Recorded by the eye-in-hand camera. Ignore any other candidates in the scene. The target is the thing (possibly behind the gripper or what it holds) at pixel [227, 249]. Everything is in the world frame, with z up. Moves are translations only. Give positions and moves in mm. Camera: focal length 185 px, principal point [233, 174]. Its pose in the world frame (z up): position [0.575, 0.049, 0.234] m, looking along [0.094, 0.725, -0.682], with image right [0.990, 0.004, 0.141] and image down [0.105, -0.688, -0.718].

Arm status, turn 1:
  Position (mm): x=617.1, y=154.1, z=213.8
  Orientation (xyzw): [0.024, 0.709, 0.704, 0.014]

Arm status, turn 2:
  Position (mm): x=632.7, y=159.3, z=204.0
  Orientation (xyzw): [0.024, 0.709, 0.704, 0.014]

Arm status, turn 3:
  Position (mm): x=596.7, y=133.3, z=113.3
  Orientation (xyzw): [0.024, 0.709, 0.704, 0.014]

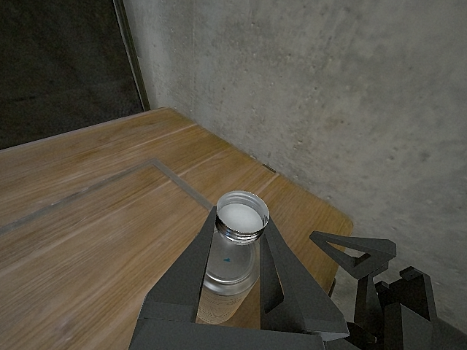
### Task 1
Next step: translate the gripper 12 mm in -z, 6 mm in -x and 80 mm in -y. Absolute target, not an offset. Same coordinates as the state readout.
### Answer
x=590.7, y=53.3, z=101.3

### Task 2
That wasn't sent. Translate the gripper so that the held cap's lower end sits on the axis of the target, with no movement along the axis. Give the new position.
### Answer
x=591.8, y=126.5, z=113.3
